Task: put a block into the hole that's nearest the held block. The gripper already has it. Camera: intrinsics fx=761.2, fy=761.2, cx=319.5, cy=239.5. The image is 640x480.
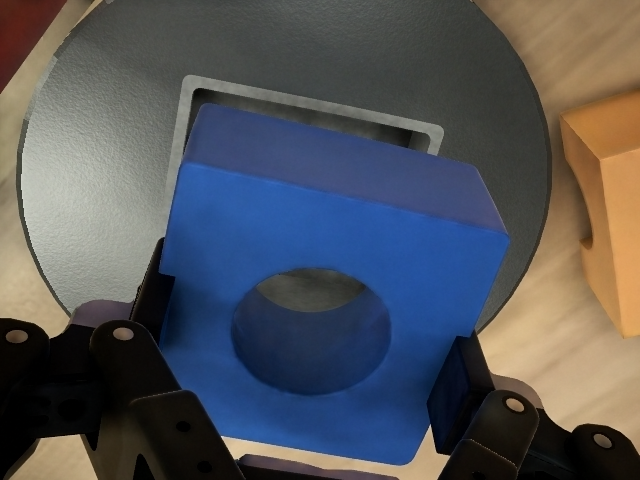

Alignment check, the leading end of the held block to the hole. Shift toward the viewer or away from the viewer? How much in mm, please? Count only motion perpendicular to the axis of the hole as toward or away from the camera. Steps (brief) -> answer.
Leading end at [310, 254], hole at [290, 216]
Gap along the axis ≈ 39.3 mm
Pushed straight in, it lands at [303, 190]
Its miss has a component of 25.4 px toward the viewer
Scale that way ≈ 2.66 px/mm
Offset = 25.4 / 2.66 = 9.5 mm
=> away, 9.5 mm
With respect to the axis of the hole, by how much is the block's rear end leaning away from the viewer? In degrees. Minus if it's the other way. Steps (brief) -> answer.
If it were straight, the block would be seen about 33° from end-on
It's seen about 31° from end-on
Its rear end leans 33 - 31 = 2° toward the viewer, so its leading end points away from the viewer
=> -2
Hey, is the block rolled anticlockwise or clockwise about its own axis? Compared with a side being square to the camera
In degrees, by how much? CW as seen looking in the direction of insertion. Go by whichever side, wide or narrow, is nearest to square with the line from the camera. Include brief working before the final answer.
Across its leading end, its midline runs from [176, 226] to [437, 281]
Square to the camera, that would run from [175, 255] to [443, 253]
So it's rolled about 14° clockwise
=> clockwise, 14 degrees
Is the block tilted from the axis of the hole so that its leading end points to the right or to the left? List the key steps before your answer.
Leading end at [310, 254]
30 mm back along its center line: [310, 316]
If it were straight, that would be at [316, 319]
The difference has a component of 6.0 px to the left
At about 4.02 px/mm, that's 6.0 / 4.02 = 1.5 mm
Its rear end leans asin(1.5 / 30) = 3° that way, so its leading end points to the right
=> right
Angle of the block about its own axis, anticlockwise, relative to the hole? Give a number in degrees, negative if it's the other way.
-1
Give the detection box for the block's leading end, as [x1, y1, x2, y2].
[157, 98, 482, 380]
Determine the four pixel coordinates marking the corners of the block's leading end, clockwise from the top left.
[200, 98], [482, 164], [398, 380], [157, 334]
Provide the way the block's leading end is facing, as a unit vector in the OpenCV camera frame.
[-0.01, -0.50, 0.87]
